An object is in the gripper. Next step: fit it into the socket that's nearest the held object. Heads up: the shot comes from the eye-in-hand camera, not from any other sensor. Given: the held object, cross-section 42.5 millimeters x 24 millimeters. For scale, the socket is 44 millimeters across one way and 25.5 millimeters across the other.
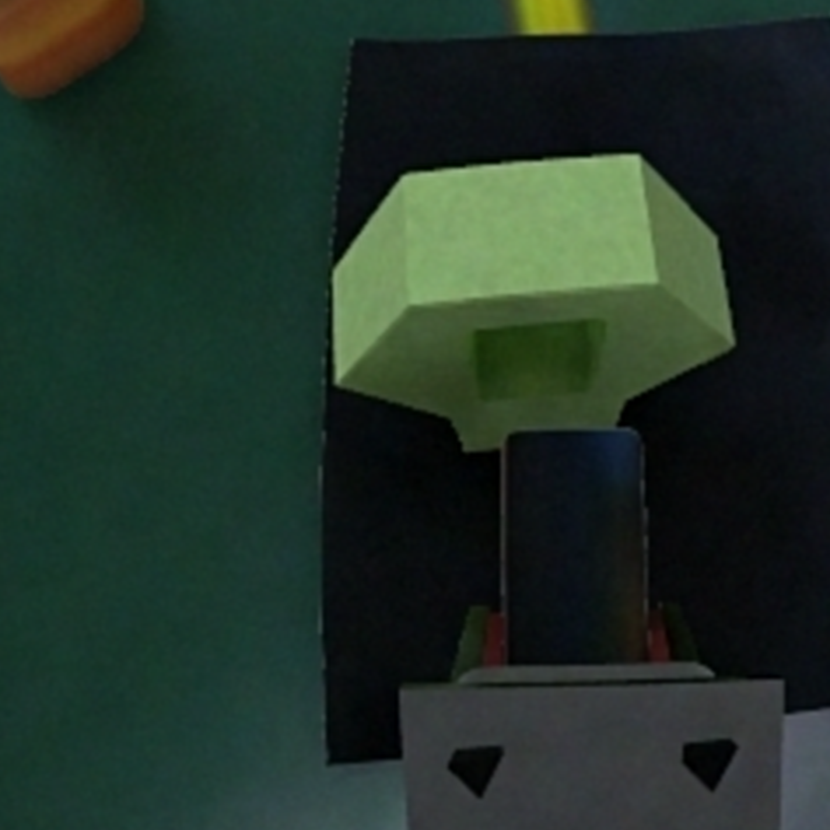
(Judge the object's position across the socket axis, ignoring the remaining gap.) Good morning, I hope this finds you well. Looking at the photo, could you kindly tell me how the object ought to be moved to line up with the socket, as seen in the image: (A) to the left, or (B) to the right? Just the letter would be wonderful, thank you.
A

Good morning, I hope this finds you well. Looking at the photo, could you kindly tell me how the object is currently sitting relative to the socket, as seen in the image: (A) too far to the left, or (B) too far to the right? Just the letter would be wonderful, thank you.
B

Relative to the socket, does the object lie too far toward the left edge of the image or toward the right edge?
It lies too far toward the right edge.

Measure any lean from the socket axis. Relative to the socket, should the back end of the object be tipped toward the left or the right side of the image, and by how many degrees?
Toward the right side, 5 degrees

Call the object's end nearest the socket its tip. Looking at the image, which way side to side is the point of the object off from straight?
Right

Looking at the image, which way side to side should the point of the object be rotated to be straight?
Left
